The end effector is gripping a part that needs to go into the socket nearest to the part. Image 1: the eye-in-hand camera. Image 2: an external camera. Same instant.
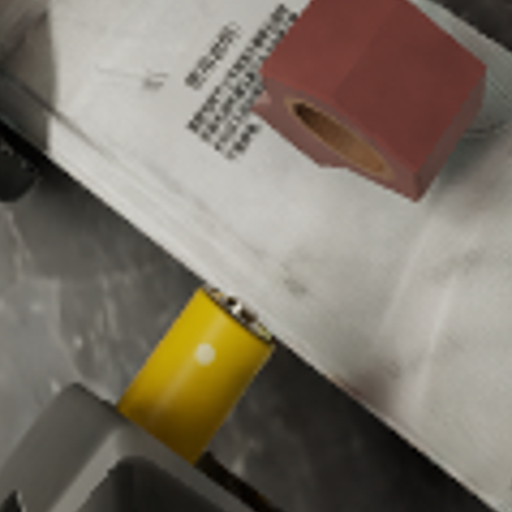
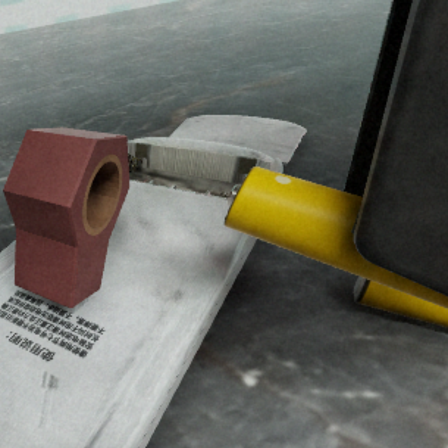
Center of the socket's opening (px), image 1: (338, 138)
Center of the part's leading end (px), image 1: (246, 304)
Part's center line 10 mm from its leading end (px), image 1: (189, 384)
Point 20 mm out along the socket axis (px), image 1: (238, 282)
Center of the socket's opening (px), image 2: (103, 196)
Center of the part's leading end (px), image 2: (230, 194)
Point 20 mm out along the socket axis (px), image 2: (212, 220)
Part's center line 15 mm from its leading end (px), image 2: (339, 229)
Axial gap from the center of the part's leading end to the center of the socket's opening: 21.4 mm
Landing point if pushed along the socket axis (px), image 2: (109, 171)
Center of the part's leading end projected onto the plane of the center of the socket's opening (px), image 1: (356, 142)
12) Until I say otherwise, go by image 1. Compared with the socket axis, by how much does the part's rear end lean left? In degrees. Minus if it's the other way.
+1
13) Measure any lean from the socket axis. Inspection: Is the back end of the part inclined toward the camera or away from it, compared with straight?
The back end is inclined 9° away from the camera.
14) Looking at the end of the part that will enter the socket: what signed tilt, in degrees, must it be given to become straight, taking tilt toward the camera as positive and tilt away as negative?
-9°
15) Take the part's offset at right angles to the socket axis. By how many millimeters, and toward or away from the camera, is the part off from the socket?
4.3 mm toward the camera.
